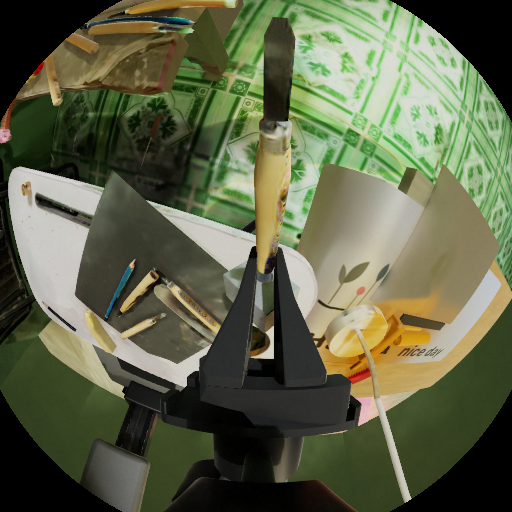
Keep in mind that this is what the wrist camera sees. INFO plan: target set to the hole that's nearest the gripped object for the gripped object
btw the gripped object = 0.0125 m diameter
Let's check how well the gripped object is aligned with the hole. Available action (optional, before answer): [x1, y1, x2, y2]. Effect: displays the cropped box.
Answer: [190, 180, 310, 300]
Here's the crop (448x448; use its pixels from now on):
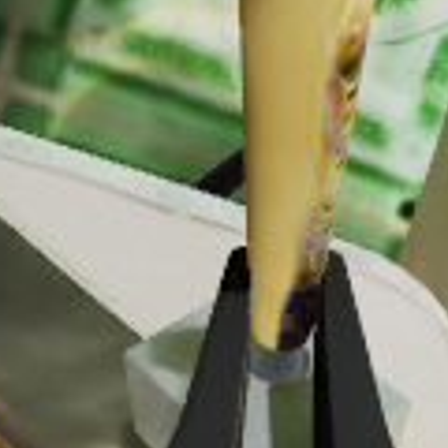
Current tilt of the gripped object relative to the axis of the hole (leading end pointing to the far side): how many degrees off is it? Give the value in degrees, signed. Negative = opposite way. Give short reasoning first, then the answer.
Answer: If it were straight, the gripped object would be seen about 44° from end-on
It's seen about 20° from end-on
Its rear end leans 44 - 20 = 24° to the near side, so its leading end points to the far side
Answer: 24
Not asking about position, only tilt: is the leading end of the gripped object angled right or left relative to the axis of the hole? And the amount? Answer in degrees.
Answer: 0°
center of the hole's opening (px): (277, 358)
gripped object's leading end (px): (281, 323)
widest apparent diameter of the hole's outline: 67 px
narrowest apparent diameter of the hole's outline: 50 px
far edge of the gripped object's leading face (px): (284, 293)
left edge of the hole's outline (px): (243, 355)
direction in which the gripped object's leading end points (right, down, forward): [0.02, 0.39, 0.92]
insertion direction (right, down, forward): [-0.02, 0.73, 0.68]
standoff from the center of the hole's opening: 13.4 mm
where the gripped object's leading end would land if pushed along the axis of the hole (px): (278, 368)
